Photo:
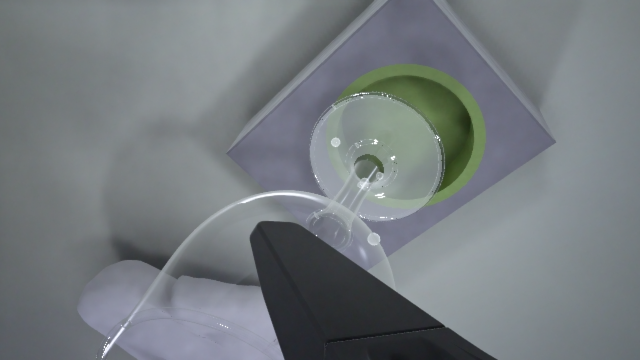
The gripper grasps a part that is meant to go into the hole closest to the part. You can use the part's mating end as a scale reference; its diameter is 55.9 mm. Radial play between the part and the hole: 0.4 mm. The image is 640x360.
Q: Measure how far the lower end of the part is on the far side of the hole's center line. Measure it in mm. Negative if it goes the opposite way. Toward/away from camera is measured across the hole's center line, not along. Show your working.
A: Leading end at [375, 158], hole at [403, 141]
Gap along the axis ≈ 11.4 mm
Pushed straight in, it lands at [376, 146]
Its miss has a component of 8.7 px away from the camera
Scale that way ≈ 2.17 px/mm
Offset = 8.7 / 2.17 = 4.0 mm
=> 4.0
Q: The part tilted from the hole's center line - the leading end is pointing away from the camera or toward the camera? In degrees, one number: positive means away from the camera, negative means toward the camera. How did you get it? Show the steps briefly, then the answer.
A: Leading end at [375, 158]
50 mm back along its center line: [341, 212]
If it were straight, that would be at [364, 225]
The difference has a component of 9.1 px toward the camera
At about 2.58 px/mm, that's 9.1 / 2.58 = 3.5 mm
Its back end leans asin(3.5 / 50) = 4° that way, so its leading end points away from the camera
=> 4
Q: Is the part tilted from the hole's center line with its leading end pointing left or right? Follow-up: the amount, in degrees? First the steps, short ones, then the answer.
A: Leading end at [375, 158]
50 mm back along its center line: [341, 212]
If it were straight, that would be at [364, 225]
The difference has a component of 23.9 px left
At about 3.06 px/mm, that's 23.9 / 3.06 = 7.8 mm
Its back end leans asin(7.8 / 50) = 9° that way, so its leading end points right
=> Right, 9°
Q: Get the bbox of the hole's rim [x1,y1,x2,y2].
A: [336, 75, 474, 199]
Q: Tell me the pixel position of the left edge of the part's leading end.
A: [309, 147]
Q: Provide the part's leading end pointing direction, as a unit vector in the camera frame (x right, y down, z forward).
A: [0.31, -0.38, 0.87]
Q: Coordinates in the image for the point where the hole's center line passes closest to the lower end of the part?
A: [403, 152]
